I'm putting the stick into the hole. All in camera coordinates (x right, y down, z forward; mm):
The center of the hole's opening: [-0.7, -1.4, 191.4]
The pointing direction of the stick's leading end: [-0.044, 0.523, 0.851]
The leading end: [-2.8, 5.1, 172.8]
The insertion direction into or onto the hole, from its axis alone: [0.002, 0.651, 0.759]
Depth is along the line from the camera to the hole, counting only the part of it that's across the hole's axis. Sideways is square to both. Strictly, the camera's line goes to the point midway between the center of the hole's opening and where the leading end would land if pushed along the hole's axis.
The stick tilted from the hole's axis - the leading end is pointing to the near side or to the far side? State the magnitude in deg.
9 degrees to the far side
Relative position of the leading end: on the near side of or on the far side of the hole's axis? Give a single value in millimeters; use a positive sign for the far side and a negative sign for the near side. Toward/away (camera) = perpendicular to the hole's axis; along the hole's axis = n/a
-17
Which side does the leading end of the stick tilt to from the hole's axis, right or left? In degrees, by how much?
2 degrees left
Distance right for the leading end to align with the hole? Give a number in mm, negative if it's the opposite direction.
2
